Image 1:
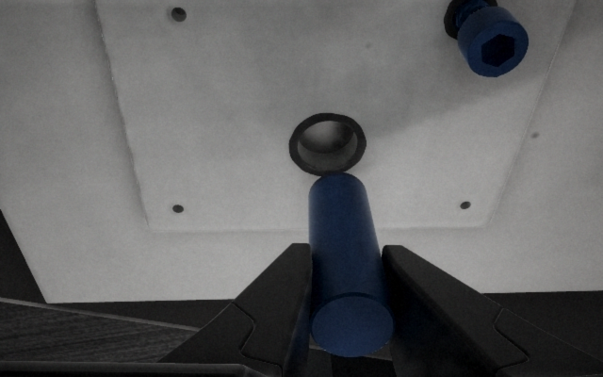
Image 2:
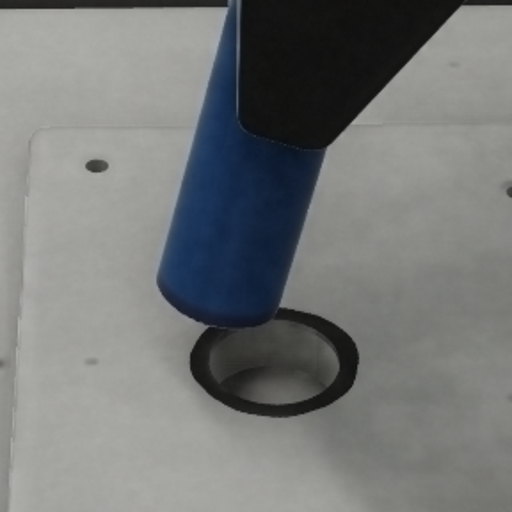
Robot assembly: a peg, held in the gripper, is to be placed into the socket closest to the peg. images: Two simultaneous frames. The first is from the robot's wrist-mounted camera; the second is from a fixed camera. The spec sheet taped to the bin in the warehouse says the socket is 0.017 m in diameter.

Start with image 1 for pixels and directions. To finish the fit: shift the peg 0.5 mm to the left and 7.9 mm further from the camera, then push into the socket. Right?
Not yet. That move goes the wrong way. Swing the peg's rear end 14° further from the camera, pivoting on its leading end. Shift the peg 0.5 mm to the left and 7.9 mm nearer to the camera. Then push it straight in.
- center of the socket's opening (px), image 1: (327, 146)
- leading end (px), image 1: (337, 197)
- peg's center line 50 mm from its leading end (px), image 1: (352, 327)
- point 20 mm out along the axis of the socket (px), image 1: (334, 193)
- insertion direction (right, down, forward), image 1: [-0.05, -0.65, 0.75]
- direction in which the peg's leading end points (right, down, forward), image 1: [0.01, -0.47, 0.89]
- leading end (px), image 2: (217, 293)
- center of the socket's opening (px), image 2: (274, 360)
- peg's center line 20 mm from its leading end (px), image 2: (255, 161)
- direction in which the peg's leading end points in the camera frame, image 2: [-0.25, 0.84, 0.48]
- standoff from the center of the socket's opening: 13.0 mm
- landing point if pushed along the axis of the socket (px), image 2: (215, 371)
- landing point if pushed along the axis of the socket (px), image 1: (332, 167)

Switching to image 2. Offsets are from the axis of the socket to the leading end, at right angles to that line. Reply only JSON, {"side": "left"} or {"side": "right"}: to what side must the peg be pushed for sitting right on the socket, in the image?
{"side": "right"}

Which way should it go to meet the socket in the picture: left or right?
Right
